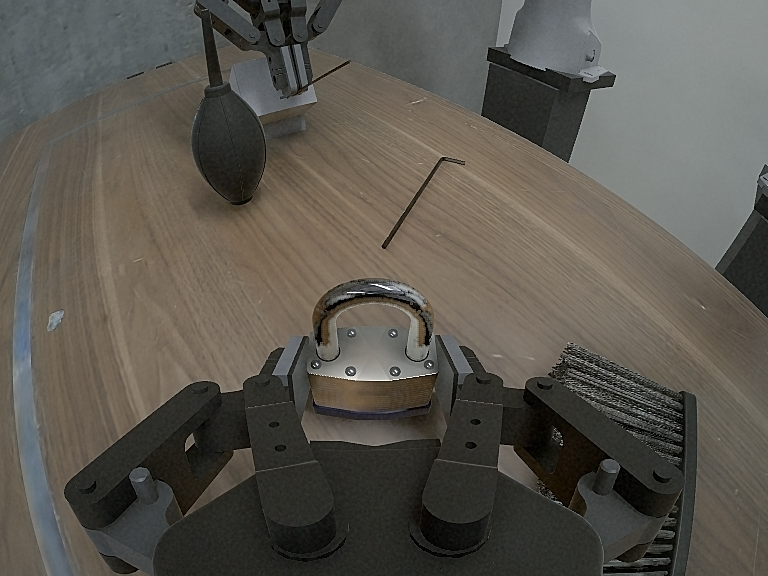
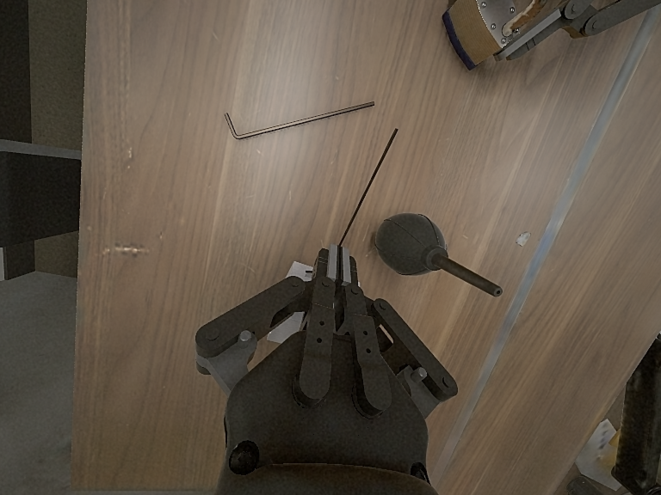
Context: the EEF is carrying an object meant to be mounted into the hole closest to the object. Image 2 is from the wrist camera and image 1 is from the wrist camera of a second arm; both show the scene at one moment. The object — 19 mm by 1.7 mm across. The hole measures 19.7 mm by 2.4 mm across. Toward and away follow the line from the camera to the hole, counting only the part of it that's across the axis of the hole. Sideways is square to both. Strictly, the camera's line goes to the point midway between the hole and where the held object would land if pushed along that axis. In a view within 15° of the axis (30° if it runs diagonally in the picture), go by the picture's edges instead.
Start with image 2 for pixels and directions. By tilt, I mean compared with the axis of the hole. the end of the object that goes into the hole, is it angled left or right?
right
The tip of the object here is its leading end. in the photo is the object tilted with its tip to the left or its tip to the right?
right
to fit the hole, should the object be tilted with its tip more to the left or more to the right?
left
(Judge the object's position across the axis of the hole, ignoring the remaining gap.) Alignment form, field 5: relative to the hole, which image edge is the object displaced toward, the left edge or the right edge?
Left edge
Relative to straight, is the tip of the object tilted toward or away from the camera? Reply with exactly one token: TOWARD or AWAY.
TOWARD
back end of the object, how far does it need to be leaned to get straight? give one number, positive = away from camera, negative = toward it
-4°
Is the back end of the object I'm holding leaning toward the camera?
No.
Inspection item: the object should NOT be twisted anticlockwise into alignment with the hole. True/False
True
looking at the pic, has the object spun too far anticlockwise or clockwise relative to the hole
anticlockwise
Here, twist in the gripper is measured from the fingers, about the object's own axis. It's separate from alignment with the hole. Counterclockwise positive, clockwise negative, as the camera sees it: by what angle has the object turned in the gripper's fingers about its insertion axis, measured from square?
17°
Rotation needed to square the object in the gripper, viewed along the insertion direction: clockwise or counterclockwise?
Clockwise
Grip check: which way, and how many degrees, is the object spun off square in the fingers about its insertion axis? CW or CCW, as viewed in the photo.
CCW 17°
